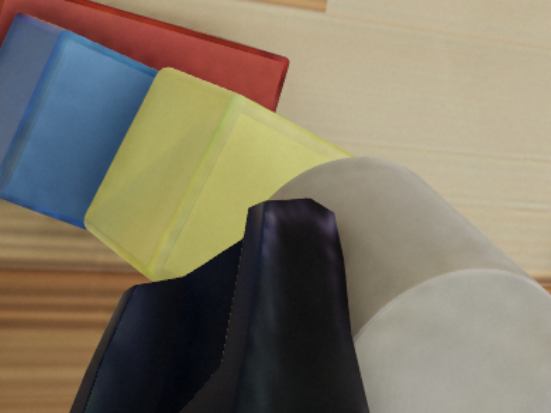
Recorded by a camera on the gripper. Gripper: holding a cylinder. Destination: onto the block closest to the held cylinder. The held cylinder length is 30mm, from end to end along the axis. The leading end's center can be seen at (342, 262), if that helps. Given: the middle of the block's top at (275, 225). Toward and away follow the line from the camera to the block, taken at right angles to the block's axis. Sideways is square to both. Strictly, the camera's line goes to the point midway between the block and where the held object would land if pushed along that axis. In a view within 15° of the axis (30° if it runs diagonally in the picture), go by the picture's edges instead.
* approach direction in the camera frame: [-0.47, -0.17, 0.87]
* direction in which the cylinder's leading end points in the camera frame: [-0.34, -0.32, 0.88]
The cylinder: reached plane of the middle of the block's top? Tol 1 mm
no
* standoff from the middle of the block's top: 30 mm
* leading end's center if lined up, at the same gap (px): (387, 288)
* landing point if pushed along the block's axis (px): (235, 201)
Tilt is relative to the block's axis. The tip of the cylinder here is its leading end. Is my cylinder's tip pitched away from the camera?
Yes.
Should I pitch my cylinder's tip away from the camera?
No.
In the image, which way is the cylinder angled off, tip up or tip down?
Tip up
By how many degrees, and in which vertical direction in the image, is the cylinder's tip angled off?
12° up
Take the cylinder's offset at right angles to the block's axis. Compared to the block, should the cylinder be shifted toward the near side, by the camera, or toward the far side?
Toward the far side, 8 mm.
